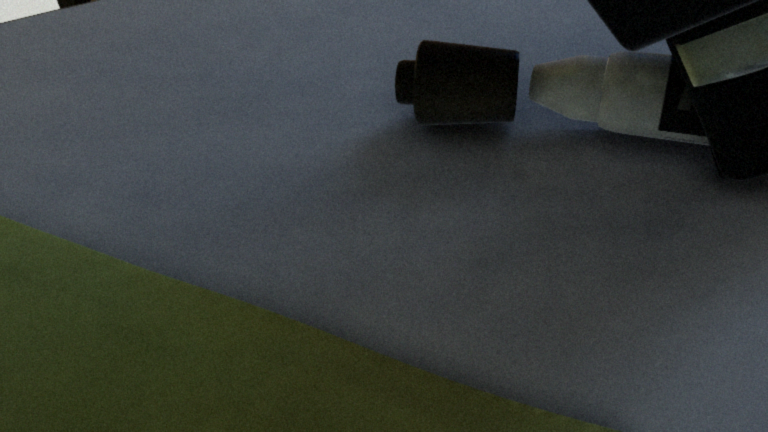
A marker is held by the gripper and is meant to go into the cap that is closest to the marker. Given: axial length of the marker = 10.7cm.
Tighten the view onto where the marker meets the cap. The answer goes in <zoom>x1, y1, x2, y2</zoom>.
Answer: <zoom>480, 0, 720, 240</zoom>
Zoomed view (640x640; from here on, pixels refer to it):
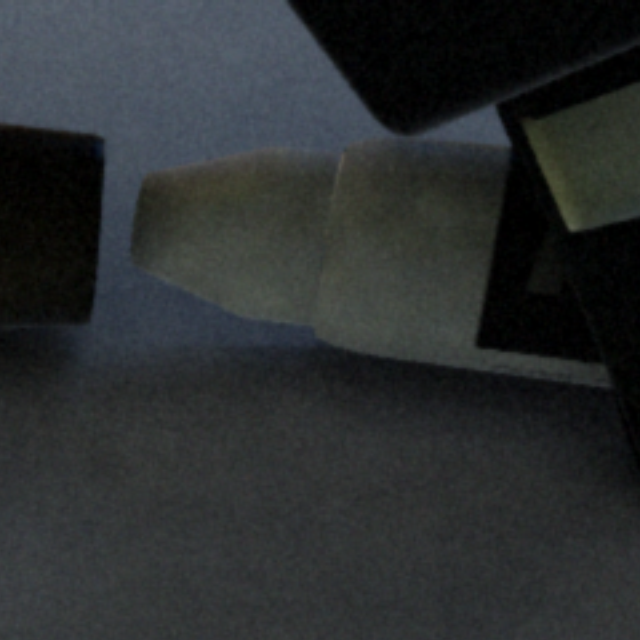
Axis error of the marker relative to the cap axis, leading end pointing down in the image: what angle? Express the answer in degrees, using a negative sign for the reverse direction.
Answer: -4.1
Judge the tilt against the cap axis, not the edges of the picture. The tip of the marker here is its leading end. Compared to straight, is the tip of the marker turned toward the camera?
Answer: No
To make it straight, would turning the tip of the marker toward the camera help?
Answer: Yes
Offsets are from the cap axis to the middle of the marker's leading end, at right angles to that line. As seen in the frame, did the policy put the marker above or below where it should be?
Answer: Above
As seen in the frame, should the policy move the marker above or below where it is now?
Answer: Below
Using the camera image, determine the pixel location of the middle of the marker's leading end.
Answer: [140, 219]
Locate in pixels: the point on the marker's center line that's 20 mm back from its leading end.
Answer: [380, 246]
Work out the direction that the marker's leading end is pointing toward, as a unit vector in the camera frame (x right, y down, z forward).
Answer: [-0.93, -0.17, 0.32]
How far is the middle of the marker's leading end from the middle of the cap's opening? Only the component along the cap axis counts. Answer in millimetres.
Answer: 3.6 mm
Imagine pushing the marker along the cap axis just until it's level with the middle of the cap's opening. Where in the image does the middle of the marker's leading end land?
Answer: [99, 218]
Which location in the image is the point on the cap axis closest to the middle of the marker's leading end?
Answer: [139, 233]
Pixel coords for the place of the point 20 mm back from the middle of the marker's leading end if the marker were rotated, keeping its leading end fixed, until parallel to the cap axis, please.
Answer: [381, 228]
